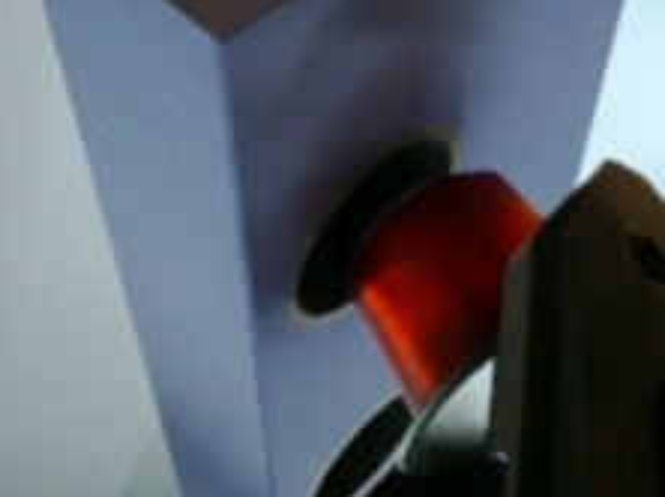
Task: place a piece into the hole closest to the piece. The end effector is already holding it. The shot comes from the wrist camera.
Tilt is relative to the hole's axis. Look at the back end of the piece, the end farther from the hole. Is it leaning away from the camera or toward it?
Toward it
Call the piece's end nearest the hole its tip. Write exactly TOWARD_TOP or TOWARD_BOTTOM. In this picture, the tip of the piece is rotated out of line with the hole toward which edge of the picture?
TOWARD_TOP
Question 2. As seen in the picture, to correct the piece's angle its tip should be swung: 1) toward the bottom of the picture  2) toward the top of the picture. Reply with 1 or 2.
1
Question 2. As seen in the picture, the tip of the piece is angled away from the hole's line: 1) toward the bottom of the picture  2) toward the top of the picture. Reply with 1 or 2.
2
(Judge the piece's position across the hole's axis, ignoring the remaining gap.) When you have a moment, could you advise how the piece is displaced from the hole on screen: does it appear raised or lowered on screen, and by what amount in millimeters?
Raised, 4 mm
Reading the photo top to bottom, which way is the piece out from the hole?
Toward the top
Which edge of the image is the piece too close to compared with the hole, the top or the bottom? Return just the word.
top
